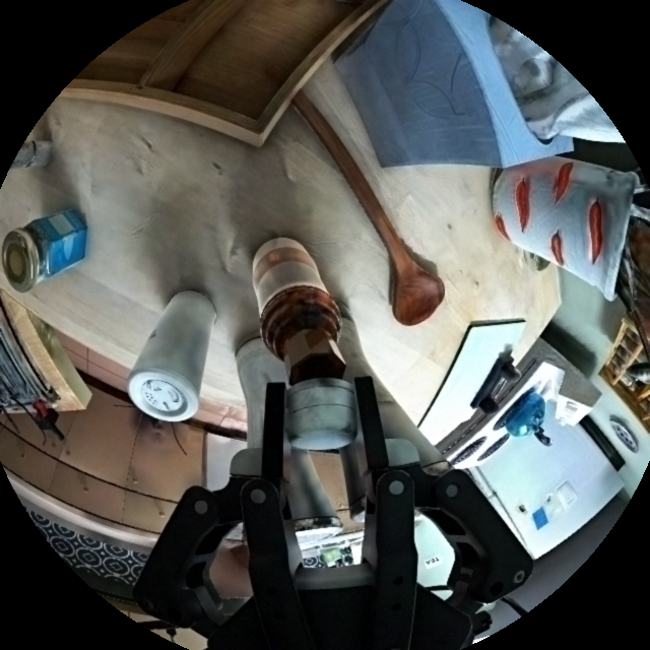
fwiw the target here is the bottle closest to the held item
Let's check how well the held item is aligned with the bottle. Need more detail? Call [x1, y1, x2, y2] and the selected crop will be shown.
[270, 320, 400, 450]
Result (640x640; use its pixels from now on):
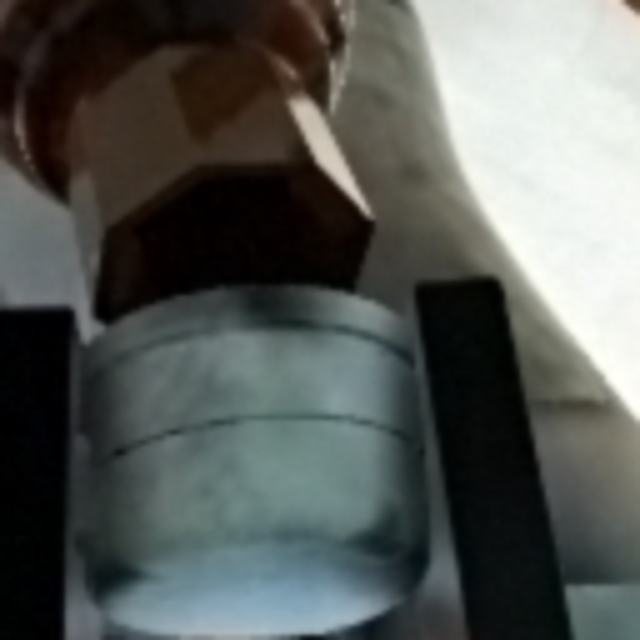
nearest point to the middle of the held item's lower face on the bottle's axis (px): x=246, y=304
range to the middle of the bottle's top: 9.9 cm
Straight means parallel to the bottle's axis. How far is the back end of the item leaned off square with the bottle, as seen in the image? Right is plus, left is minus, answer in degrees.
-13°
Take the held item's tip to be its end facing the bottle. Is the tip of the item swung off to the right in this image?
Yes.
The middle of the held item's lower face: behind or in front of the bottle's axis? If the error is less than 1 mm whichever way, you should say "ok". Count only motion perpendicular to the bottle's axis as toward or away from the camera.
behind
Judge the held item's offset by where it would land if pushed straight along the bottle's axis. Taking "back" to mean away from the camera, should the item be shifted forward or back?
forward
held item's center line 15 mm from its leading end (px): x=257, y=536
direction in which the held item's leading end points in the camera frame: [-0.06, -0.72, 0.69]
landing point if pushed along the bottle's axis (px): x=236, y=339
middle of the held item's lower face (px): x=247, y=371
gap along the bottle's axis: 3.9 mm
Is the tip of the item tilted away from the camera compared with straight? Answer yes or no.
no
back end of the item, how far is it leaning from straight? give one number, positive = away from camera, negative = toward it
+11°
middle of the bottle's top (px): x=234, y=271
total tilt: 17°
